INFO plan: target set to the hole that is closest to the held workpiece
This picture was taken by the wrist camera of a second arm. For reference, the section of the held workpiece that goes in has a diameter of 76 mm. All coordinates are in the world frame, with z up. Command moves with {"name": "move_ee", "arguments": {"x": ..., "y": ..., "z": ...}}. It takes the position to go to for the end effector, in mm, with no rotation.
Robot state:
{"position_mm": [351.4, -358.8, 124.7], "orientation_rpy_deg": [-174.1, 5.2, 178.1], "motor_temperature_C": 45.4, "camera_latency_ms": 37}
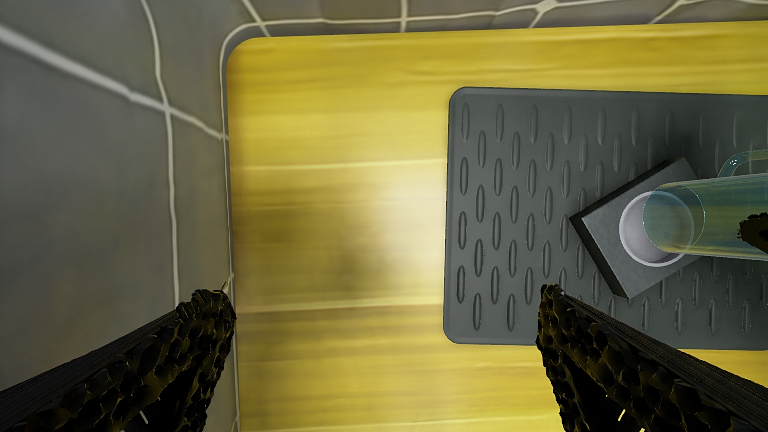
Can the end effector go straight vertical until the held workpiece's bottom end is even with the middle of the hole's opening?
{"name": "move_ee", "arguments": {"x": 351.4, "y": -358.8, "z": 117.3}}
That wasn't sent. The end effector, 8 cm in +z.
{"name": "move_ee", "arguments": {"x": 351.4, "y": -358.8, "z": 204.7}}
